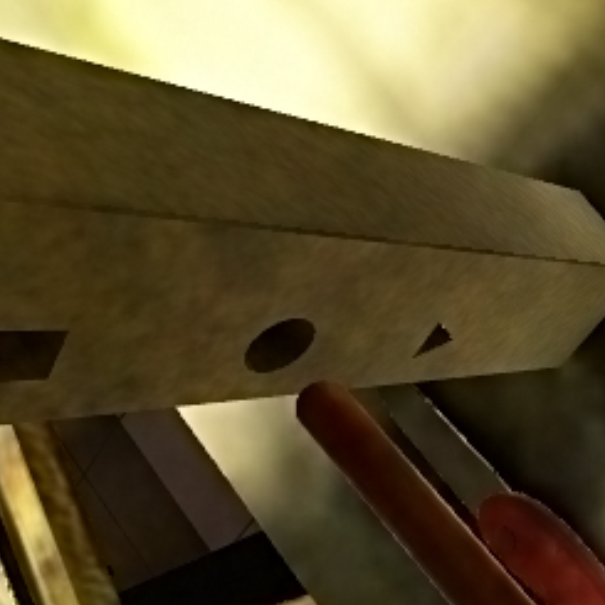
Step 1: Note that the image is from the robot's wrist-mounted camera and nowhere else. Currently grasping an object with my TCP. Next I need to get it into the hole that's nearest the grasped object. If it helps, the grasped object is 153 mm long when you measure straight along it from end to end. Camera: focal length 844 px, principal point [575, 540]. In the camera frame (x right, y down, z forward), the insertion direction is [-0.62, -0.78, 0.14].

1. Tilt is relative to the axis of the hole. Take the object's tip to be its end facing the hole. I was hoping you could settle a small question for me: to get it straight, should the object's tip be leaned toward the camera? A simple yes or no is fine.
Yes
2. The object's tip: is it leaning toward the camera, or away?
away
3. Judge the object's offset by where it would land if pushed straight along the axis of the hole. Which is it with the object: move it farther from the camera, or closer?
Move it closer to the camera, 4.1 mm.
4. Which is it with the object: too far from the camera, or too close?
Too far from the camera, 4.1 mm.
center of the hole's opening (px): [280, 346]
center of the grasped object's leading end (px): [316, 398]
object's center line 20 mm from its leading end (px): [385, 481]
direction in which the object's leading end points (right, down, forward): [-0.63, -0.69, 0.36]
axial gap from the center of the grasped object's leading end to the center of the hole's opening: 8.3 mm
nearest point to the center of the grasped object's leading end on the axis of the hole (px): [311, 386]
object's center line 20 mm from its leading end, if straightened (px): [389, 494]
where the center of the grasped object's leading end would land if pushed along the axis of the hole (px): [286, 358]
